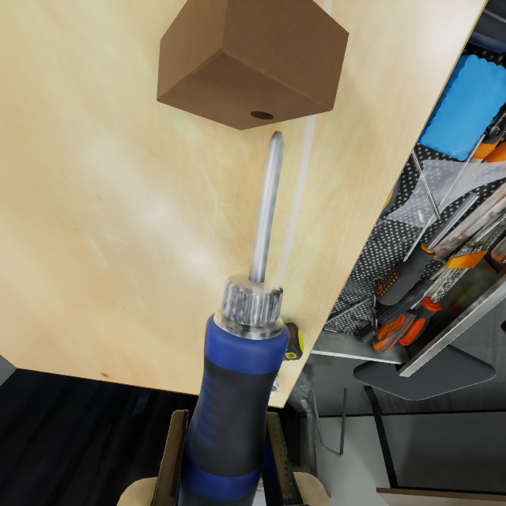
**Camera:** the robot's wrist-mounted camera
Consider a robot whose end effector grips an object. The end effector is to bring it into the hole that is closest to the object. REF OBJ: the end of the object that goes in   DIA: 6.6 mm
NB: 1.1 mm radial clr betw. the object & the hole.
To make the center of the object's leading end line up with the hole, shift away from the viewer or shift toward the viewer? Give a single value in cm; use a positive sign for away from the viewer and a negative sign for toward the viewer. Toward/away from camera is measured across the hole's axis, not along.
0.01
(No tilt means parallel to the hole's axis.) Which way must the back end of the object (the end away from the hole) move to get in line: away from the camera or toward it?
Away from the camera
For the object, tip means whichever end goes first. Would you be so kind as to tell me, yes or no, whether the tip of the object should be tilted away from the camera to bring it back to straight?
No
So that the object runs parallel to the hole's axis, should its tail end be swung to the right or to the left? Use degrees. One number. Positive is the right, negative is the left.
1
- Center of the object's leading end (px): (278, 132)
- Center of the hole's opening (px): (262, 115)
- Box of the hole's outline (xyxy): [250, 111, 273, 119]
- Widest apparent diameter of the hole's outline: 24 px
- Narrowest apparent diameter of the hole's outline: 8 px
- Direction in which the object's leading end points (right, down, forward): [0.17, -0.98, -0.14]
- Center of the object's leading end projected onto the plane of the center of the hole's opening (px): (280, 118)
